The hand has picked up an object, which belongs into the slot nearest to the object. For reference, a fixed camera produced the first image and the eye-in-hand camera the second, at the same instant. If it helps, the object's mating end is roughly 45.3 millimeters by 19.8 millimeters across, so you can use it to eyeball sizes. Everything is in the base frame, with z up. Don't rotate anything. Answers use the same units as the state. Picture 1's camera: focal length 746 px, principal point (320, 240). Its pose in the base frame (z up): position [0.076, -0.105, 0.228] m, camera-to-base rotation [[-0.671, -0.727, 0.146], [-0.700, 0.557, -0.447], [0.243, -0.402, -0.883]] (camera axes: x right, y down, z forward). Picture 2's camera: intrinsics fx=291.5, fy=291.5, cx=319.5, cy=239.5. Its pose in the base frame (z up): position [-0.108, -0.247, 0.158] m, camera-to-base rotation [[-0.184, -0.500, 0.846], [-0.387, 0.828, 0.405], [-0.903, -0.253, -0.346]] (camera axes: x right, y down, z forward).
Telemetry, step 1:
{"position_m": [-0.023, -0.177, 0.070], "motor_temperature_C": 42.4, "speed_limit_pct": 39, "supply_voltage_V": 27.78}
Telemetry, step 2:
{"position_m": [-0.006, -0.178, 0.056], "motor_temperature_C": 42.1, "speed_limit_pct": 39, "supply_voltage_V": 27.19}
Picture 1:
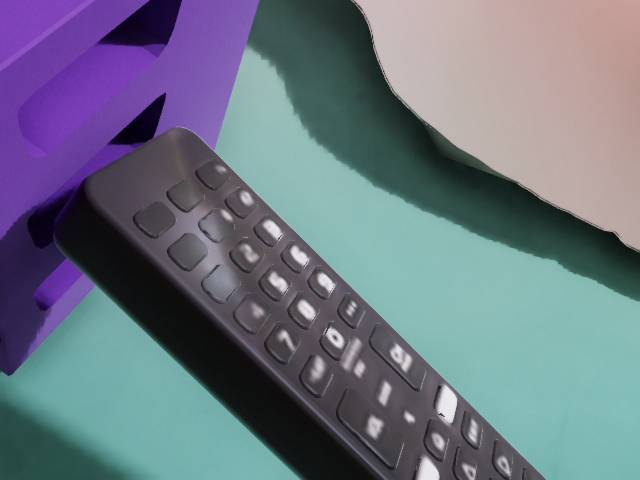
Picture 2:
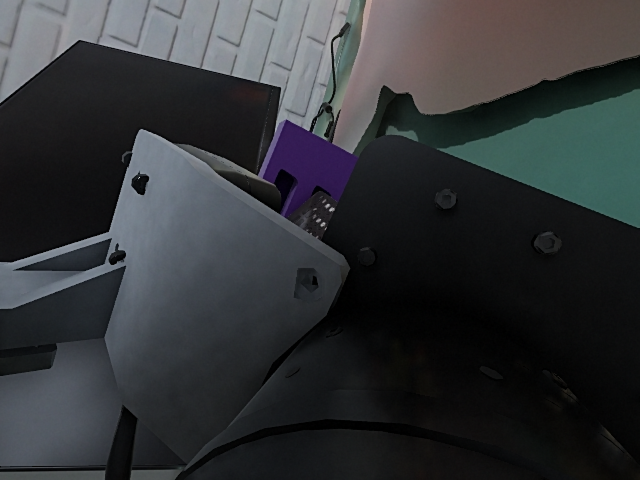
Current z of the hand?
0.056

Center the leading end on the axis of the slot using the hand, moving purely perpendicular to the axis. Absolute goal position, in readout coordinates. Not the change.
[-0.005, -0.180, 0.046]
